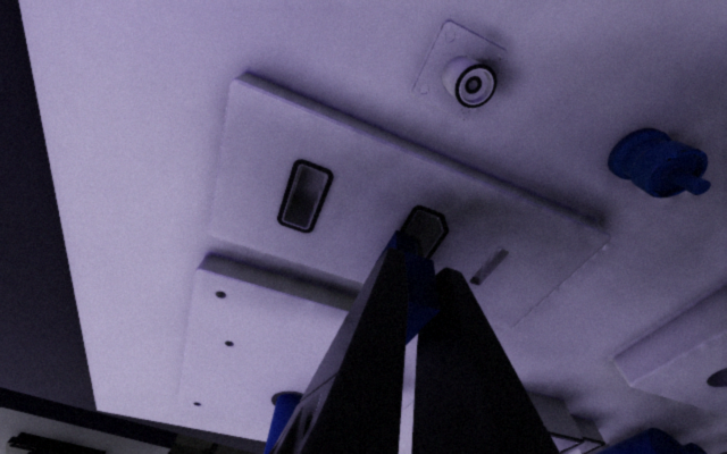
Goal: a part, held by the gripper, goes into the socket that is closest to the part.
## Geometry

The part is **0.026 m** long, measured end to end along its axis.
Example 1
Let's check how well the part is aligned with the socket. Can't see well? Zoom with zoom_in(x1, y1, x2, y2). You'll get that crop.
zoom_in(370, 200, 500, 330)
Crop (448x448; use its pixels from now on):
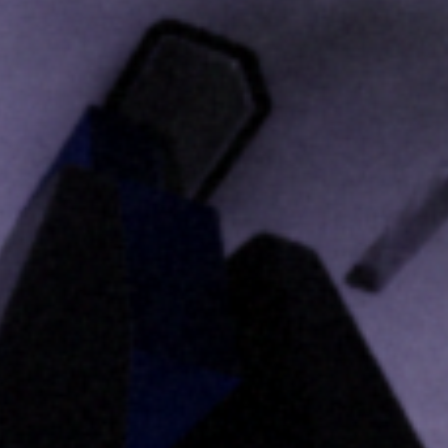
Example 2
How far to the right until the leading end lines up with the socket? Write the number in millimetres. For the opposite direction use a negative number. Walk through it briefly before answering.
Leading end at (90, 178), socket at (167, 137)
Gap along the axis ≈ 1.3 mm
Pushed straight in, it lands at (89, 170)
Its miss has a component of 82.7 px to the left
Scale that way ≈ 11.02 px/mm
Offset = 82.7 / 11.02 = 7.5 mm
Answer: 7.5
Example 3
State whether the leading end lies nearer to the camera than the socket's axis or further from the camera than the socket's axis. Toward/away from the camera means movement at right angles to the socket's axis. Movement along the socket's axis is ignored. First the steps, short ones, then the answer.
Leading end at (90, 178), socket at (167, 137)
Gap along the axis ≈ 1.3 mm
Pushed straight in, it lands at (89, 170)
Its miss has a component of 21.2 px further from the camera
Scale that way ≈ 8.49 px/mm
Offset = 21.2 / 8.49 = 2.5 mm
Answer: further
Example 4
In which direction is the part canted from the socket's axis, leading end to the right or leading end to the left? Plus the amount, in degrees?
3 deg right
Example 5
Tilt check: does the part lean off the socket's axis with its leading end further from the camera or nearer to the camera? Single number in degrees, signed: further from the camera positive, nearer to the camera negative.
-6
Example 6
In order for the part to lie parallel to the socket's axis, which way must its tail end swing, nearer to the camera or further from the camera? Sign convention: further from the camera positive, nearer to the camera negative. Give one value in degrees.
-6
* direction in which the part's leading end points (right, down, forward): [0.06, -0.66, 0.75]
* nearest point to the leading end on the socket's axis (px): (169, 145)
